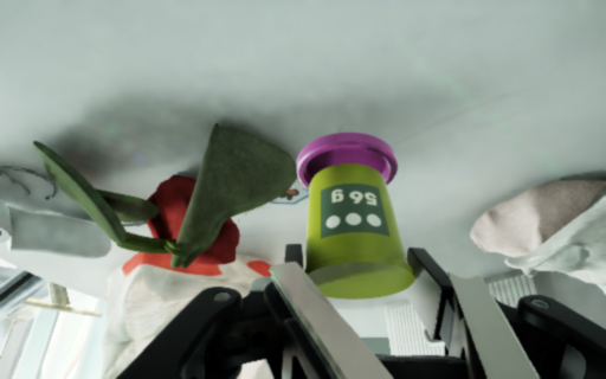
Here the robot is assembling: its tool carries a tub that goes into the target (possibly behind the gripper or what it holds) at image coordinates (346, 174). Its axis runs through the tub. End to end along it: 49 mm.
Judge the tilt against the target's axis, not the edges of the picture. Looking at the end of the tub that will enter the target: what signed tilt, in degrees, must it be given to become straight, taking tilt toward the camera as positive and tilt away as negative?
2.1°
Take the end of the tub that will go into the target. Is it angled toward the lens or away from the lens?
Away from the lens
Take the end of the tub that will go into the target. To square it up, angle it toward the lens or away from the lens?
Toward the lens
